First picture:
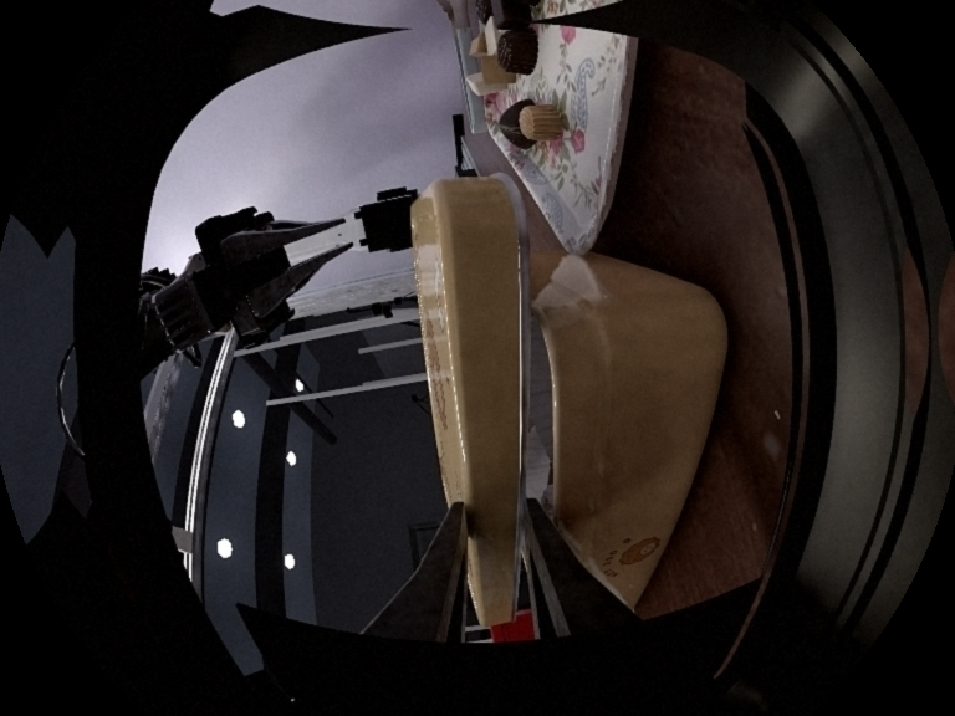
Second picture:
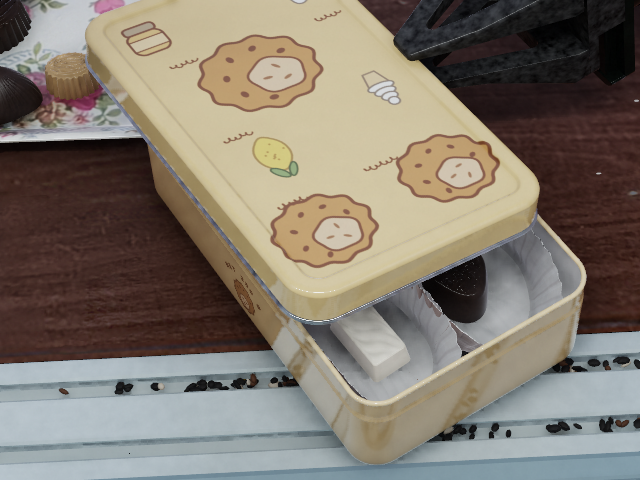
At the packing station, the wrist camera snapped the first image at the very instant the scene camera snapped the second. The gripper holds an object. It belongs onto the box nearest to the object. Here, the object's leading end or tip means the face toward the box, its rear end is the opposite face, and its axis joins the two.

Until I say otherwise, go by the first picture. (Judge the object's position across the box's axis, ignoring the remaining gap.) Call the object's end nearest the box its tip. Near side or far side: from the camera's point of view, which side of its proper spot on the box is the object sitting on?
Near side
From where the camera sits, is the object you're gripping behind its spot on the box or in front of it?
In front
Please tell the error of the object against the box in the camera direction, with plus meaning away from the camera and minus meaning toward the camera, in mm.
-12.8 mm
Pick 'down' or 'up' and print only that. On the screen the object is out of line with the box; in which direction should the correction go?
down
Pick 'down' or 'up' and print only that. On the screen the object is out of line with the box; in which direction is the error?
up
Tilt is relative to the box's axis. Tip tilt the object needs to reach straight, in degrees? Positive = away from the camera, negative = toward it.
-8°
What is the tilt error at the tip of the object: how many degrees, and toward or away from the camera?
8° away from the camera
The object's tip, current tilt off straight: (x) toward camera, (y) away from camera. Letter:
y
